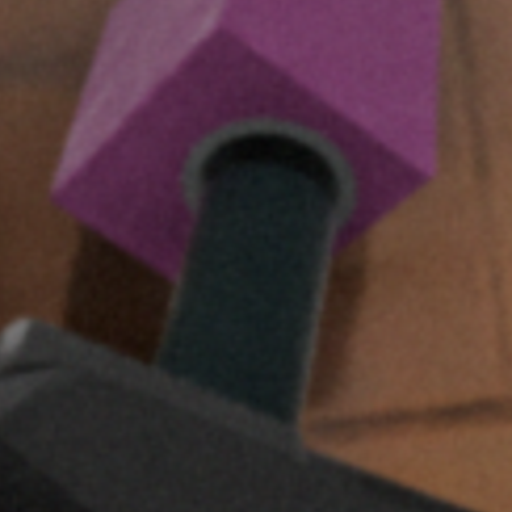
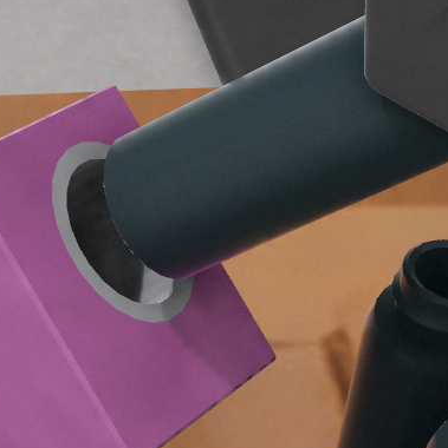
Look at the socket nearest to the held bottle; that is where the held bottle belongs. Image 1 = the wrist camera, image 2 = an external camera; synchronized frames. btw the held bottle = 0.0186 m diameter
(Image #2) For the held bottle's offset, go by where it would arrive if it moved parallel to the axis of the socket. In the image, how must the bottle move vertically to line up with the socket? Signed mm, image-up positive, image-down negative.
-0.7 mm

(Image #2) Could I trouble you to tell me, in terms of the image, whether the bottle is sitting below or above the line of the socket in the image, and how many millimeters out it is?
Above, 0.7 mm

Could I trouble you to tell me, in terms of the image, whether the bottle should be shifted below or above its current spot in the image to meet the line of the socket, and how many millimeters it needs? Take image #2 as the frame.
Below, 0.7 mm

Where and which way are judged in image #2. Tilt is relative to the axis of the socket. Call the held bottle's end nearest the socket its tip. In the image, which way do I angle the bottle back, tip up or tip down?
Tip down

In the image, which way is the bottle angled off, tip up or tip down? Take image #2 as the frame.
Tip up
